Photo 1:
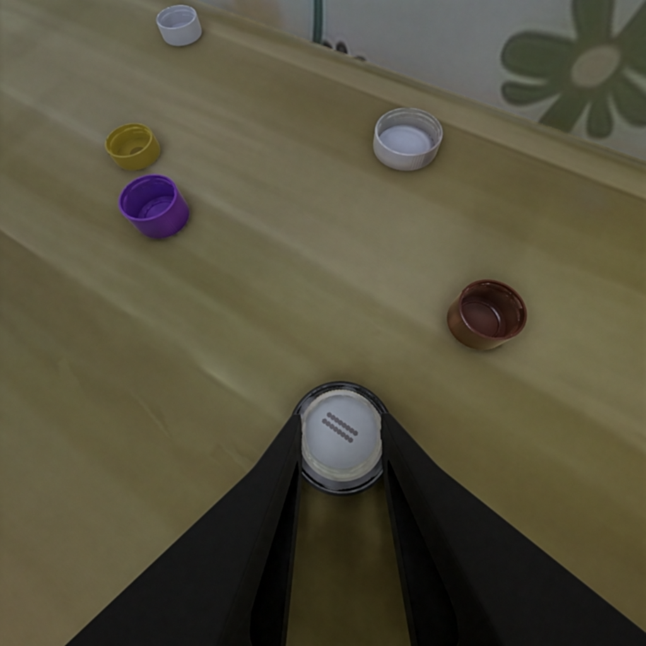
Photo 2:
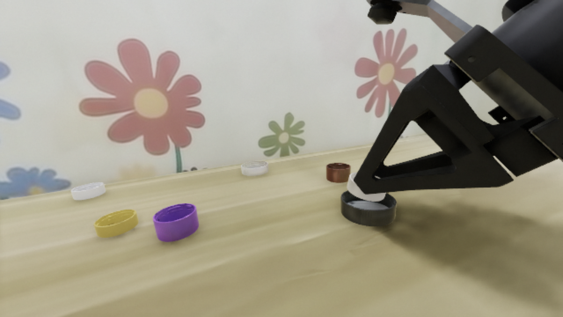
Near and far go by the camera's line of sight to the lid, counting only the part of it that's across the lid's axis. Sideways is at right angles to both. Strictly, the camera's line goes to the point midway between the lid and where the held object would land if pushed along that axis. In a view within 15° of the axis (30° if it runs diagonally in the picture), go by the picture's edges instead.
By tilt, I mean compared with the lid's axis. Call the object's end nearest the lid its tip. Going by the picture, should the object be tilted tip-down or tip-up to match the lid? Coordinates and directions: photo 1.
tip-down
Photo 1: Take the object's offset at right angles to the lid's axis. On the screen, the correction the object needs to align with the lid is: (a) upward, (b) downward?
(b) downward
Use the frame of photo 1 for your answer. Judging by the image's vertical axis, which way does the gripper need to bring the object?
Down
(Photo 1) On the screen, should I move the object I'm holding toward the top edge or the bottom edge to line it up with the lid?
bottom
